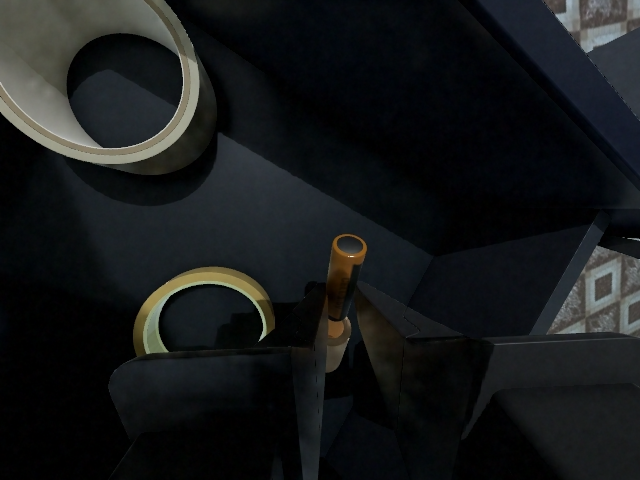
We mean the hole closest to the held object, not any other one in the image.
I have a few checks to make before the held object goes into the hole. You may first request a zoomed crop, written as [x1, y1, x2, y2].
[250, 230, 380, 360]
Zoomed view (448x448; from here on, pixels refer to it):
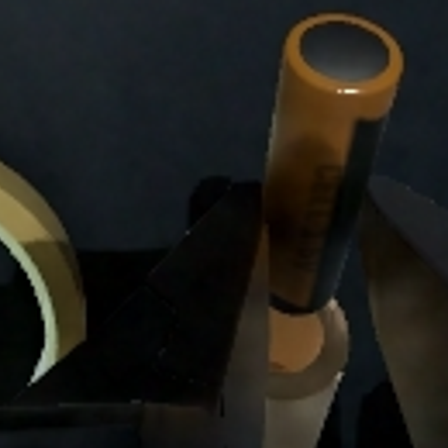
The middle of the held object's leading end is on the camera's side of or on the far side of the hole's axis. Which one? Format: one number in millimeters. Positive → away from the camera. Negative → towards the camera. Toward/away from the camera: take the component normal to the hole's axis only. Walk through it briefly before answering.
Leading end at x=293, y=280, hole at x=282, y=331
Gap along the axis ≈ 21.7 mm
Pushed straight in, it lands at x=280, y=340
Its miss has a component of 9.2 px towards the camera
Scale that way ≈ 5.28 px/mm
Offset = 9.2 / 5.28 = 1.7 mm
So: -1.7
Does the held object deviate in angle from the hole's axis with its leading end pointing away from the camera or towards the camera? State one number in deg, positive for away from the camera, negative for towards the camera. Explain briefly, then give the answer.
Leading end at x=293, y=280
50 mm back along its center line: x=343, y=52
If it were straight, that would be at x=338, y=62
The difference has a component of 11.6 px away from the camera
At about 5.88 px/mm, that's 11.6 / 5.88 = 2.0 mm
Its tail end leans asin(2.0 / 50) = 2° that way, so its leading end points towards the camera
So: -2
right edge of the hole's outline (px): x=322, y=342
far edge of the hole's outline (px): x=290, y=294
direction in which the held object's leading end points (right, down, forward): [-0.07, 0.76, 0.65]
